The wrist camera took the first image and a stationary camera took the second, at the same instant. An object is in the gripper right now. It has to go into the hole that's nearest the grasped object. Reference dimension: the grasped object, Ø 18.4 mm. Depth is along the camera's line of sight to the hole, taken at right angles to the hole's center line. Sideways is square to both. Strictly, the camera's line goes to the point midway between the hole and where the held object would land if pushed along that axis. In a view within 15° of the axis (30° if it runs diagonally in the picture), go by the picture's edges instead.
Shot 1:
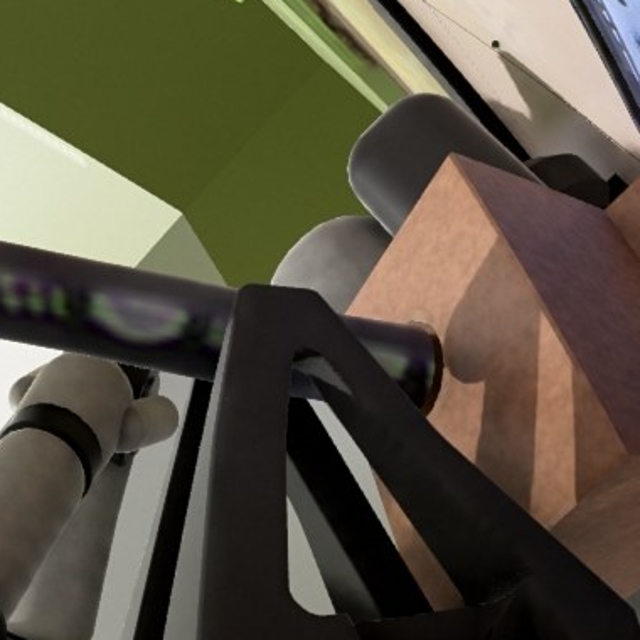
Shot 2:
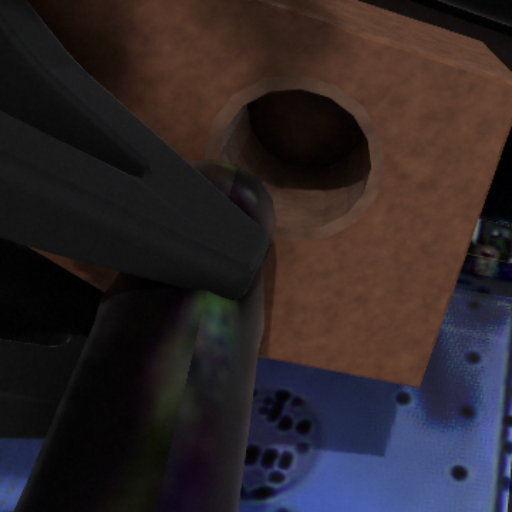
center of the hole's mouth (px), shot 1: (409, 374)
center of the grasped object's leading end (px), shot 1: (413, 375)
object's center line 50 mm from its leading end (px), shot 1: (159, 322)
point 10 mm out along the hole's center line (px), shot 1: (369, 367)
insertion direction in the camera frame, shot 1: [0.85, 0.11, 0.52]
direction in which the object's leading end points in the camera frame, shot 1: [0.87, 0.16, 0.47]
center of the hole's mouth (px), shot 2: (296, 161)
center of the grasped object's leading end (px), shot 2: (211, 216)
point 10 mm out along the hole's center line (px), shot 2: (291, 181)
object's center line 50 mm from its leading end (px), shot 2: (159, 413)
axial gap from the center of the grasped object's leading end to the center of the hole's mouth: 8.2 mm
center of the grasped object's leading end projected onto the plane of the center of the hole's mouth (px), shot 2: (220, 197)
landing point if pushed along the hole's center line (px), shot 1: (447, 380)

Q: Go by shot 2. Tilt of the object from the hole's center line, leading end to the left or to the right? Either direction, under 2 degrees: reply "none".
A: left

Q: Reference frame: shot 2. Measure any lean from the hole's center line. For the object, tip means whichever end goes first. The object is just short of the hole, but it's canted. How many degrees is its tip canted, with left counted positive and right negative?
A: +4.0°

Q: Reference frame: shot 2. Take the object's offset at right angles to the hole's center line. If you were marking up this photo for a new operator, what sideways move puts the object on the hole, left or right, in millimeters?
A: Right, 8.9 mm

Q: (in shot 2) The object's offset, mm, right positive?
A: -8.9 mm

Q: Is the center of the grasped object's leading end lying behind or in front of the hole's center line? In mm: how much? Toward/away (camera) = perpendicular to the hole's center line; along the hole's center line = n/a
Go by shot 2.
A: behind, 10.1 mm

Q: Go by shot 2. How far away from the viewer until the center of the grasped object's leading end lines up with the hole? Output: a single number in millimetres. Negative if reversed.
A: -10.1
